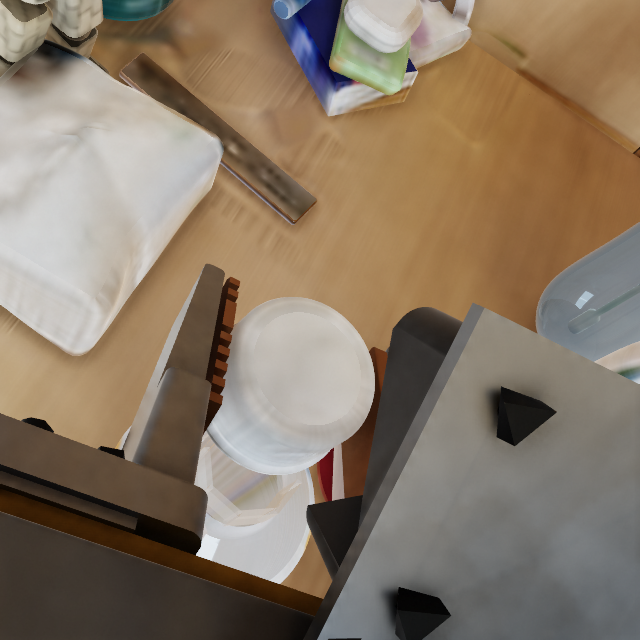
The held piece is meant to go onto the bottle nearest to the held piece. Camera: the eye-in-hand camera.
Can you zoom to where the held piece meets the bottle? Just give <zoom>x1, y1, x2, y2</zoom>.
<zoom>80, 270, 390, 580</zoom>
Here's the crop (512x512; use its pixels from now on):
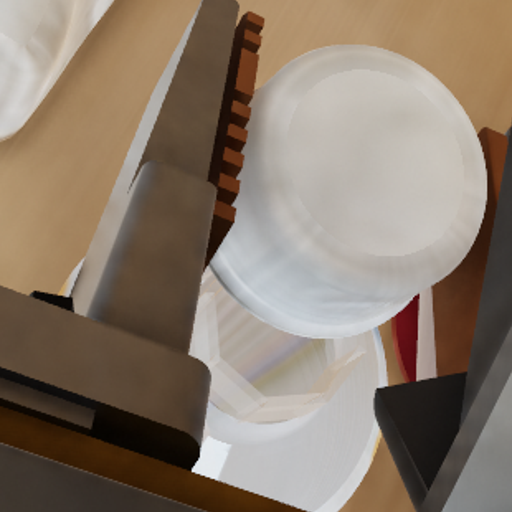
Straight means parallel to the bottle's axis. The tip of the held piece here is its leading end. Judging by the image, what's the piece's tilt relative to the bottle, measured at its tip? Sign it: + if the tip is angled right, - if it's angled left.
-5°
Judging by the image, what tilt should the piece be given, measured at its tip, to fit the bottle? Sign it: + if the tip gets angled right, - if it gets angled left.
5°
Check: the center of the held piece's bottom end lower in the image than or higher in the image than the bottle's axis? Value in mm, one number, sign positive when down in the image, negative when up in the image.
-4.0
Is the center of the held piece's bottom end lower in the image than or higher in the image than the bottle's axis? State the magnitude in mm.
Higher, 4.0 mm
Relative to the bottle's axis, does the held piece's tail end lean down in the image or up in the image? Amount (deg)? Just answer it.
0°
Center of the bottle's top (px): [286, 322]
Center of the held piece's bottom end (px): [314, 208]
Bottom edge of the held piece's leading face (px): [310, 339]
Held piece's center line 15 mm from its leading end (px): [370, 166]
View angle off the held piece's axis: 29°
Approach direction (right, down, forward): [-0.37, 0.39, 0.84]
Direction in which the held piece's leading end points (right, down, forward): [-0.45, 0.38, 0.81]
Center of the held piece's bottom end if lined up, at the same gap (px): [379, 249]
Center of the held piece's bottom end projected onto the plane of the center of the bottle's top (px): [233, 288]
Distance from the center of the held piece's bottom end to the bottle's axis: 9.0 mm
